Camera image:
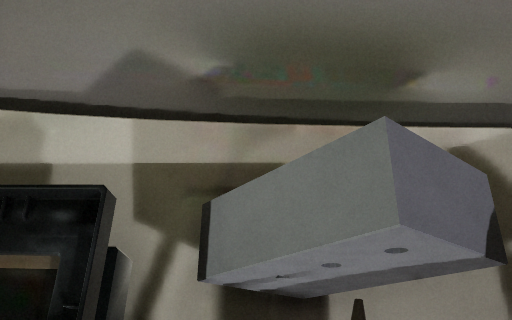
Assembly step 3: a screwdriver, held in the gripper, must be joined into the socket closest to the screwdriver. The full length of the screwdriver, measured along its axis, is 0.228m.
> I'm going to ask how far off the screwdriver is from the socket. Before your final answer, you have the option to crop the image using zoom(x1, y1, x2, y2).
zoom(290, 210, 400, 320)
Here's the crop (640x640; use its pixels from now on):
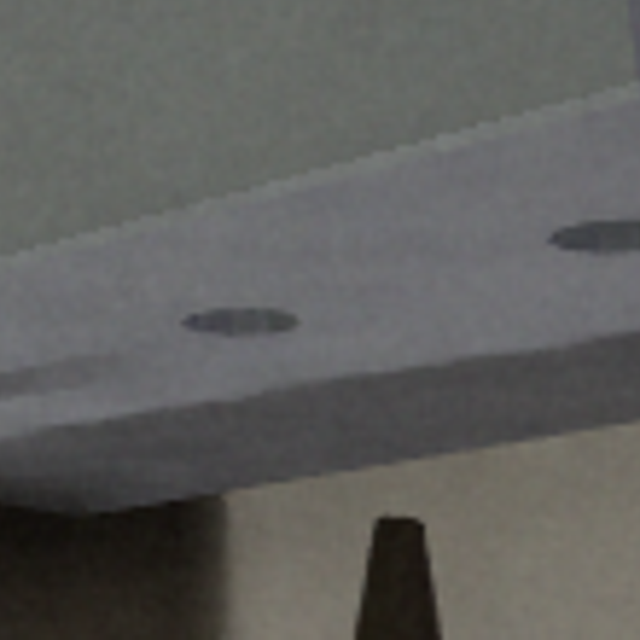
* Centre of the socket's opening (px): (242, 322)
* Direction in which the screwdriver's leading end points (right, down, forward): [0.13, -0.83, 0.54]
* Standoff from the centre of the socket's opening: 0.0108 m
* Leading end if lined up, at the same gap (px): (255, 529)
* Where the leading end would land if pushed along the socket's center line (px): (380, 311)

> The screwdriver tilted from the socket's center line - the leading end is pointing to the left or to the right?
Right

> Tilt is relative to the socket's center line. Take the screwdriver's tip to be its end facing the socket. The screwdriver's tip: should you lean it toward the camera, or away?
toward

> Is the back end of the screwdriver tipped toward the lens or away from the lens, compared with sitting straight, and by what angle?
Toward the lens, 8°
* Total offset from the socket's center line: 0.0075 m
